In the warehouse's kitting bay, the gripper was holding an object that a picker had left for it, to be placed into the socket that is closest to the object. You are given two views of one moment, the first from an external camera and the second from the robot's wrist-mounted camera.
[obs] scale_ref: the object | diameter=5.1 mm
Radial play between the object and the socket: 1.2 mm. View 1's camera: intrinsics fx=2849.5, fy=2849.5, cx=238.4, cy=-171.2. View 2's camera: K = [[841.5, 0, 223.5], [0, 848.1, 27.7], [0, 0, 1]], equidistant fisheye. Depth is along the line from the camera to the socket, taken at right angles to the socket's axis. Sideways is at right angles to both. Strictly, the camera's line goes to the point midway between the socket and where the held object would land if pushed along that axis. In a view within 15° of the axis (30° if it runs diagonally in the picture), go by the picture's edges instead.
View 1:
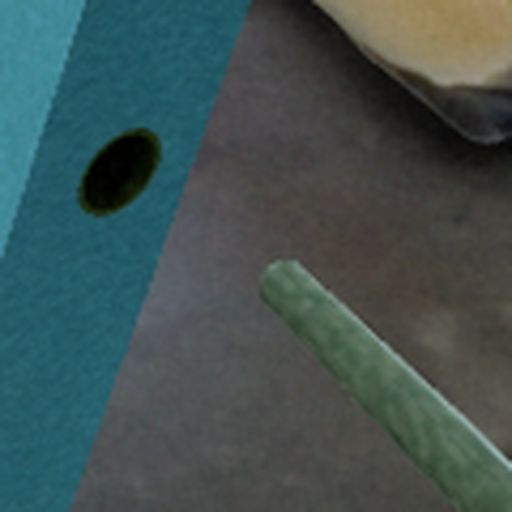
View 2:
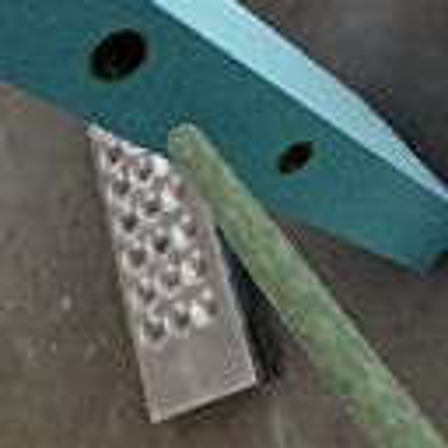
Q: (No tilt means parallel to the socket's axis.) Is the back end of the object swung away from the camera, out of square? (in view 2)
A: Yes
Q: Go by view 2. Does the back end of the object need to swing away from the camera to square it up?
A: No
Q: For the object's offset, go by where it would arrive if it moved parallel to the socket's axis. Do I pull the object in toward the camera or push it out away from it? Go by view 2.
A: Push it out away from the camera, 2.0 mm.
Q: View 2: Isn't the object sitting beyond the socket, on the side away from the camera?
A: No
